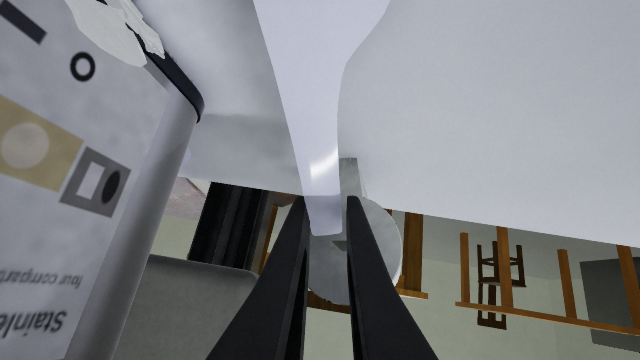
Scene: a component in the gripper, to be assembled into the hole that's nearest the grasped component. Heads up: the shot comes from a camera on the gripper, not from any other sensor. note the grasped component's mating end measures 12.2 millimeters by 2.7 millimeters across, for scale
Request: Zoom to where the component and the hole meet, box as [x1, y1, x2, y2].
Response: [260, 170, 390, 300]
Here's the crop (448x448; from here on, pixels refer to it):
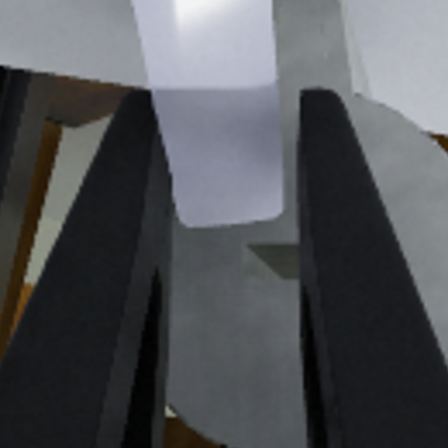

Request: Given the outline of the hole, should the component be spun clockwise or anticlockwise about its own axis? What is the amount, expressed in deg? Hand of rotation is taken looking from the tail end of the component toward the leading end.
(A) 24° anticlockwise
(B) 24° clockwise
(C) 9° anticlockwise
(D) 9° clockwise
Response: D

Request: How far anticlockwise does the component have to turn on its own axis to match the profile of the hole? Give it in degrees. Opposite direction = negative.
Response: -9

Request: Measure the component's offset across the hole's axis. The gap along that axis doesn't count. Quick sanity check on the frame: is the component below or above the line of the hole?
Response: Above

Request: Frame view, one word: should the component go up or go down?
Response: down

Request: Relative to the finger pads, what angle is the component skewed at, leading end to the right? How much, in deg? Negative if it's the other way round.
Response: -1

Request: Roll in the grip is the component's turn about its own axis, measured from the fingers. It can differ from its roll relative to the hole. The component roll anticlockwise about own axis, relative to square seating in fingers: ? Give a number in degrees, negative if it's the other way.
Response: 6

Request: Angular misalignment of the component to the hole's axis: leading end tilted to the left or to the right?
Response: left

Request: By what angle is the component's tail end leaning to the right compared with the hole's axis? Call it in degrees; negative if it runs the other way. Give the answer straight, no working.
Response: 12

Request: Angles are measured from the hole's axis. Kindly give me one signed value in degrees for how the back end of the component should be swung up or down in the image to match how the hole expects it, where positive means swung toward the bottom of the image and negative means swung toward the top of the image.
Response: +4°

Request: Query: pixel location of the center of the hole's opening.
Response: (294, 261)

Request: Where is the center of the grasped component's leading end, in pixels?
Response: (230, 218)

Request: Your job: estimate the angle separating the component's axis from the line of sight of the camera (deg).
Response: 17

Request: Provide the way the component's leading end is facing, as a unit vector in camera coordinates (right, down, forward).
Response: [0.04, 0.46, 0.89]

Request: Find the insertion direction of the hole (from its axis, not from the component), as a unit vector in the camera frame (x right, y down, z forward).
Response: [0.24, 0.38, 0.89]

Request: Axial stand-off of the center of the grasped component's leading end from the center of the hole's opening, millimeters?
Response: Can't tell exactly from nearly end-on: probably 5 to 20 mm. A side view would settle it.

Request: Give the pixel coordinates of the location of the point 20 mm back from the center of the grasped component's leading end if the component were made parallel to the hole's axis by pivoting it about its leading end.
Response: (187, 175)

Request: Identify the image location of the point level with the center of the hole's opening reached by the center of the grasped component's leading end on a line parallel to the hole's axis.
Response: (259, 245)

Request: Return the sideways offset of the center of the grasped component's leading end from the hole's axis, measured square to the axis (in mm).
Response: 5.3

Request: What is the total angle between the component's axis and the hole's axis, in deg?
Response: 13
